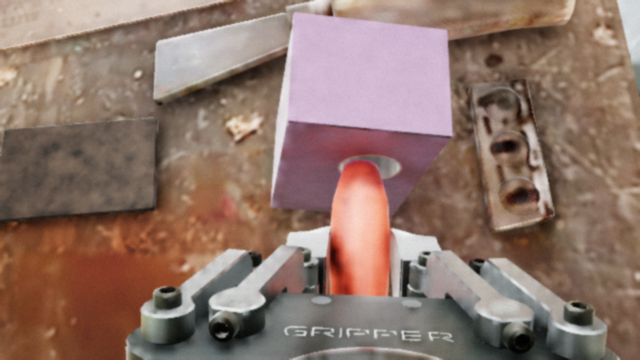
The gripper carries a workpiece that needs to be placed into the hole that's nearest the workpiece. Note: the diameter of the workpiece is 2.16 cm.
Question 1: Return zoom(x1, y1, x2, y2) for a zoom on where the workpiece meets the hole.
zoom(220, 70, 500, 350)
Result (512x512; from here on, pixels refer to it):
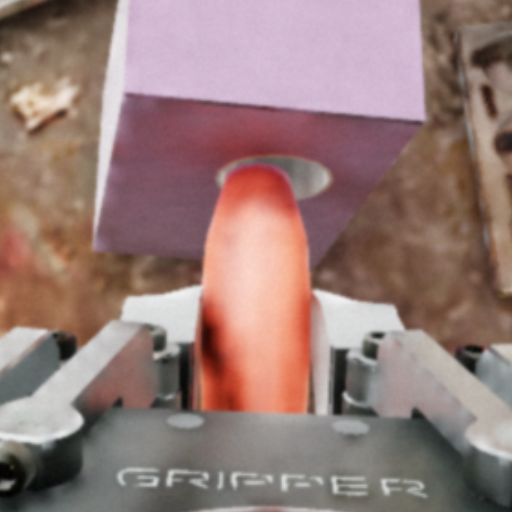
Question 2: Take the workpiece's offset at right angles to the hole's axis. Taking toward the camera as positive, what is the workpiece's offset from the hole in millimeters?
12.7 mm
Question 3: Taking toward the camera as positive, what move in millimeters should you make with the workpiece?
-12.7 mm
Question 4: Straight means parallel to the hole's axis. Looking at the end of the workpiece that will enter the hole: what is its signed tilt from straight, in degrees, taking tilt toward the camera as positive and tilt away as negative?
-8.8°
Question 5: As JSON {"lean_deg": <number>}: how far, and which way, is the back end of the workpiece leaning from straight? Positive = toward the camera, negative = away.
{"lean_deg": 8.8}
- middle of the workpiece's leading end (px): (257, 181)
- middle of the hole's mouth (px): (274, 179)
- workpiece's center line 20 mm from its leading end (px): (256, 263)
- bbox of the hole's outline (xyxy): [219, 156, 329, 200]
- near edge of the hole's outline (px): (274, 156)
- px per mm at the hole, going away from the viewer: 1.8
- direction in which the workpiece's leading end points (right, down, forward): [0.05, -0.85, 0.52]
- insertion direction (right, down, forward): [0.04, -0.92, 0.38]
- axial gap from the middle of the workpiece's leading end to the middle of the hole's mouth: 6.0 mm
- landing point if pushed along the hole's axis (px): (257, 155)
